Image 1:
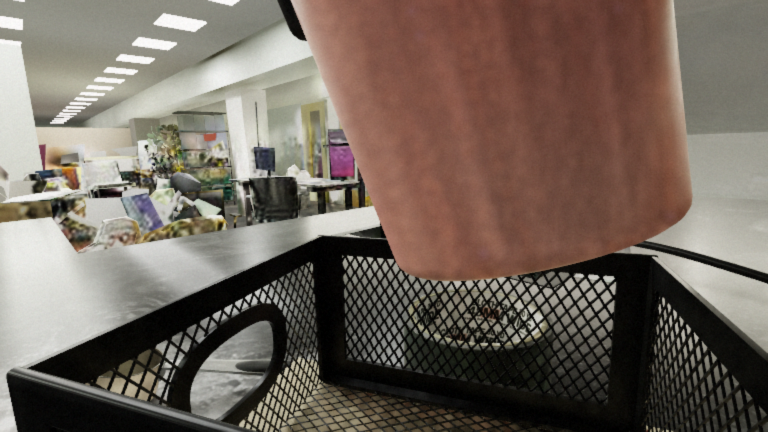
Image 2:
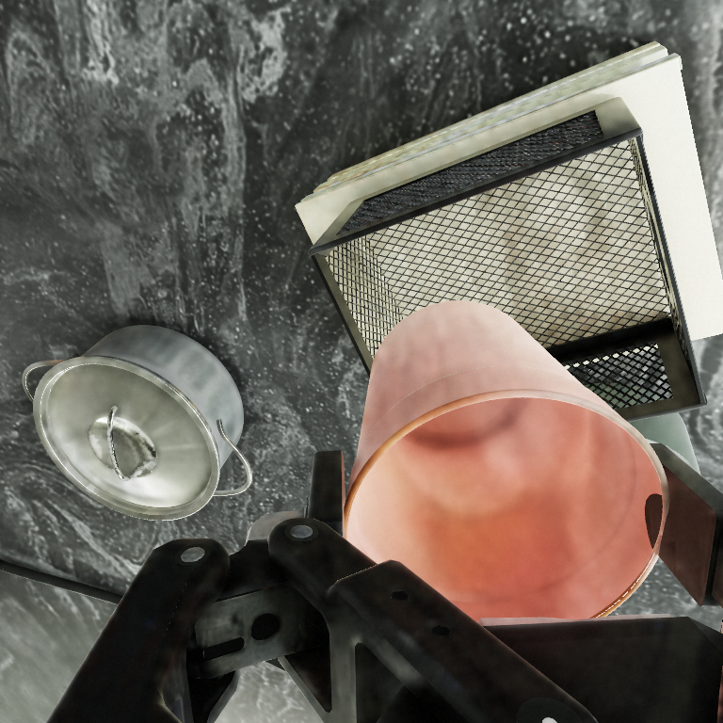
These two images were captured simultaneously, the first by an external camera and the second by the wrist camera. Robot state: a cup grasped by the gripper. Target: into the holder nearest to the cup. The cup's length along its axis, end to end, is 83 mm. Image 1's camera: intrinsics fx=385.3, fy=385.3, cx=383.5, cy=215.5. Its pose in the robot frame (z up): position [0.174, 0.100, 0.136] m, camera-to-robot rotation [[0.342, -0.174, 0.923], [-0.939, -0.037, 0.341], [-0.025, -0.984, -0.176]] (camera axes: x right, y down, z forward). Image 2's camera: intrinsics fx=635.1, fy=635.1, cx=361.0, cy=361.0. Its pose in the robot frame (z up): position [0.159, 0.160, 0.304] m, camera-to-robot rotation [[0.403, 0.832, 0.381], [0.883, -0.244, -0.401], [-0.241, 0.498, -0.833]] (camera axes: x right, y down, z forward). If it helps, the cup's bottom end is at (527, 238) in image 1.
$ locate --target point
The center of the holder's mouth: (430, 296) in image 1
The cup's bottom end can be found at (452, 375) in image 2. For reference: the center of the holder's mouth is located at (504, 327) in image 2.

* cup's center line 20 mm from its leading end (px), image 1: (503, 147)
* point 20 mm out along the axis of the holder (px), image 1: (430, 207)
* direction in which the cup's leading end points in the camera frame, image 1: [0.28, 0.96, 0.06]
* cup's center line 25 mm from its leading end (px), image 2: (464, 411)
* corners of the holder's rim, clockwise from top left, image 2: (312, 254), (636, 135), (702, 404), (412, 461)
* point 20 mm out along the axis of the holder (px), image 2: (500, 356)
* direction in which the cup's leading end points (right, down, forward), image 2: [-0.02, -0.42, 0.91]
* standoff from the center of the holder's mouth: 12.9 mm
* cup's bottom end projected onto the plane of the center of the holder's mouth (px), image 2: (456, 357)
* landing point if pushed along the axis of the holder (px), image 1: (525, 295)

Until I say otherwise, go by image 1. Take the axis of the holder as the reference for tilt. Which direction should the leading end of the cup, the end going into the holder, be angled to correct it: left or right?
left

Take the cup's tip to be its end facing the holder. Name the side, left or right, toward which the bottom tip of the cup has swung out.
right

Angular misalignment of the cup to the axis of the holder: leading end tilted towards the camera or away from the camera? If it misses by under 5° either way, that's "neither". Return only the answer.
neither

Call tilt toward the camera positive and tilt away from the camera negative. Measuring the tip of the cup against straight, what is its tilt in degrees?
+3°

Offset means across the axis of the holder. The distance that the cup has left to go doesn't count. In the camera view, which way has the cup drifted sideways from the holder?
To the right

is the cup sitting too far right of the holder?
yes
